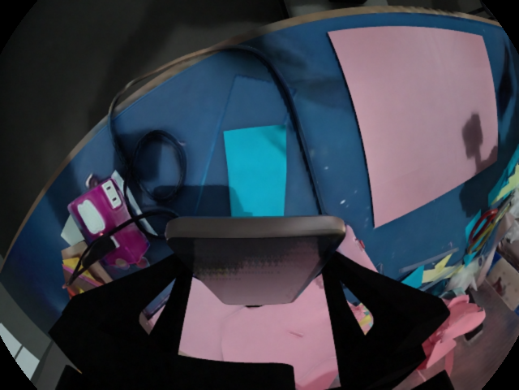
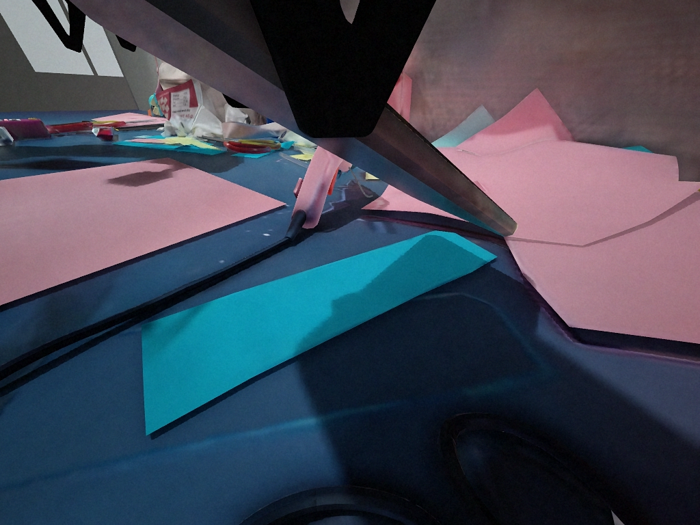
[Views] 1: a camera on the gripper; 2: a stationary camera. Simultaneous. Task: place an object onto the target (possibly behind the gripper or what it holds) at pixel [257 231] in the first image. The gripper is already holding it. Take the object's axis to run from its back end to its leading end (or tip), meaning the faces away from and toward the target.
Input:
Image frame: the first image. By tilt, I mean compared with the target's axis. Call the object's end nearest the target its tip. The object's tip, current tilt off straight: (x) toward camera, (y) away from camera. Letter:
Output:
x
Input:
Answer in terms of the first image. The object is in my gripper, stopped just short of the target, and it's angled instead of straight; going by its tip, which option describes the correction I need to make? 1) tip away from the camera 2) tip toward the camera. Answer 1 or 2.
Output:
1
